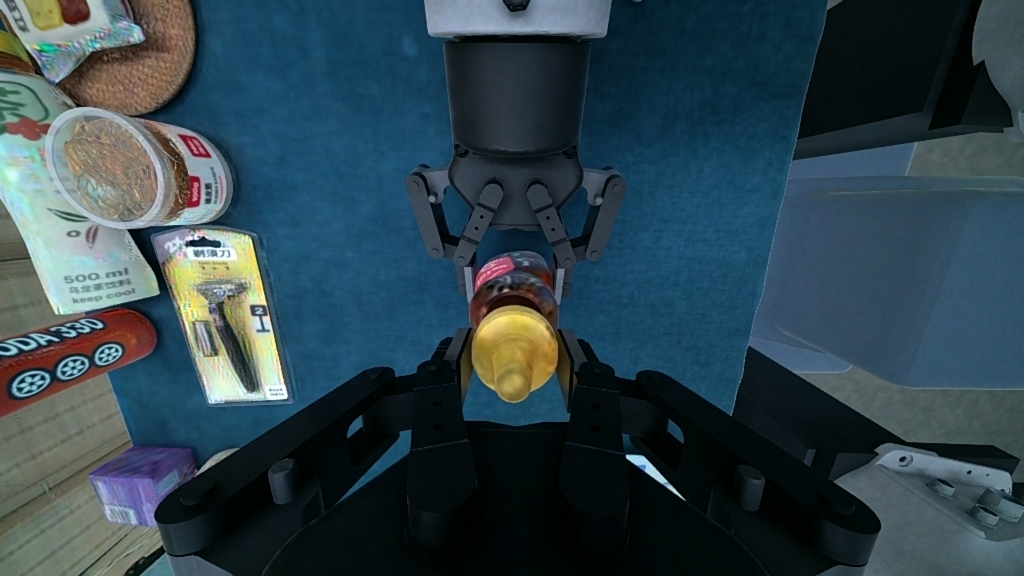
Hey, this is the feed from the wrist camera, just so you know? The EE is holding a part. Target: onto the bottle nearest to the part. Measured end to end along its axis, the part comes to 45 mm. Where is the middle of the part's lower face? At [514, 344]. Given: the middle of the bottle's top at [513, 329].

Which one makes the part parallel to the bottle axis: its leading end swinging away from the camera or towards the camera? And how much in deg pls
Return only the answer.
towards, 7°
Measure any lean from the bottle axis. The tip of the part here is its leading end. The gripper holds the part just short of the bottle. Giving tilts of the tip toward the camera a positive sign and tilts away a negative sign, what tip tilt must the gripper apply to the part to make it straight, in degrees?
+7°
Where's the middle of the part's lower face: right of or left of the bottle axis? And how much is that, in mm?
right, 0.6 mm
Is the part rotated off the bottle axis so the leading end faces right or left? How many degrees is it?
0°
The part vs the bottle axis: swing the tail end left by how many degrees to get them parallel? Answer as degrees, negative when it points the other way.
0
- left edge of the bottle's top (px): [481, 329]
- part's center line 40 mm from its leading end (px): [514, 377]
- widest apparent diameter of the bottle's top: 64 px
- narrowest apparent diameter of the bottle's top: 59 px
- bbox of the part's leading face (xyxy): [474, 304, 555, 383]
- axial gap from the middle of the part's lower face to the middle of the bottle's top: 19.2 mm
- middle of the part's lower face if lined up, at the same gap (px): [513, 344]
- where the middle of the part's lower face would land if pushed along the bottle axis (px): [514, 330]
